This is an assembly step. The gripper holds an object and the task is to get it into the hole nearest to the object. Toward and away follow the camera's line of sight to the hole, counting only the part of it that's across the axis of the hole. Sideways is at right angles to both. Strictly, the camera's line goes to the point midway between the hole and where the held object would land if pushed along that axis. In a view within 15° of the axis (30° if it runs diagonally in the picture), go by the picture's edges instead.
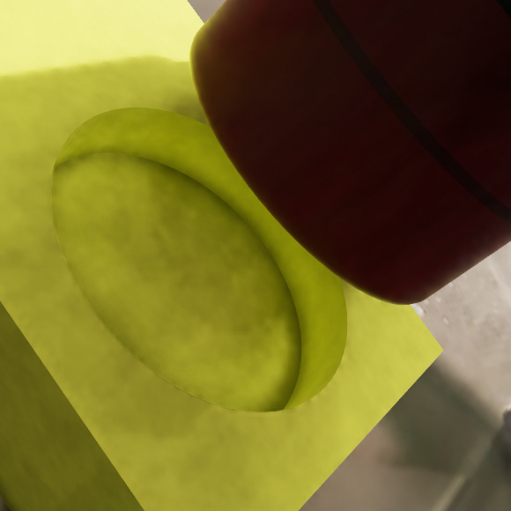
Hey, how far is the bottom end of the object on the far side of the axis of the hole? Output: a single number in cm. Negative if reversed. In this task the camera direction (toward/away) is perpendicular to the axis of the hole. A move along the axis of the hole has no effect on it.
1.5
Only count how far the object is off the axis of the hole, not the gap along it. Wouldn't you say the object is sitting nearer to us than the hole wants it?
No
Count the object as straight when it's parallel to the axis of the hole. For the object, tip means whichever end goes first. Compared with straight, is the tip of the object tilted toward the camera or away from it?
The tip is tilted 9° toward the camera.
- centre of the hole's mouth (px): [217, 248]
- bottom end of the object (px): [318, 164]
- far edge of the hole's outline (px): [286, 185]
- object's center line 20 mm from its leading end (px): [397, 95]
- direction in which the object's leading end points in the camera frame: [-0.70, 0.55, 0.46]
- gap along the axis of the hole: 2.1 cm
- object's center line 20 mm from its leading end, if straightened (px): [391, 97]
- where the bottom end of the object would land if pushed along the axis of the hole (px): [254, 222]
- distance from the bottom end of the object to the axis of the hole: 1.5 cm
